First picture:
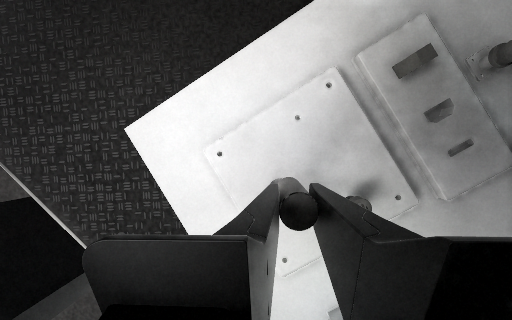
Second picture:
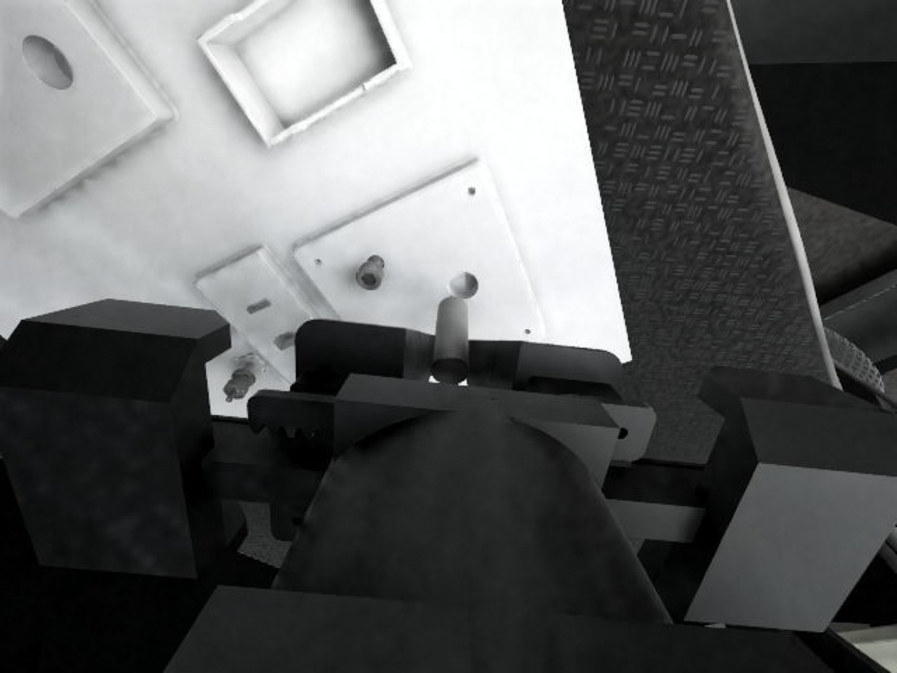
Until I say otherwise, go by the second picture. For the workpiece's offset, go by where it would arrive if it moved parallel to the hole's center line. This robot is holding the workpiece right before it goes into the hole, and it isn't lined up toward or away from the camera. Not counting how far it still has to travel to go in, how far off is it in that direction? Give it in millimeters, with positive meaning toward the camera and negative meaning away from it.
-3.5 mm
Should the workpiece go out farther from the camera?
No
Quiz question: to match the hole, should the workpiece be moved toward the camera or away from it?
Toward it
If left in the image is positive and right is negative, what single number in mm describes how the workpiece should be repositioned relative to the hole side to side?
-5.2 mm
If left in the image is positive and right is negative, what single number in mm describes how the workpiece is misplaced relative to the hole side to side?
+5.2 mm
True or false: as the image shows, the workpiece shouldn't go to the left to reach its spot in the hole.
True
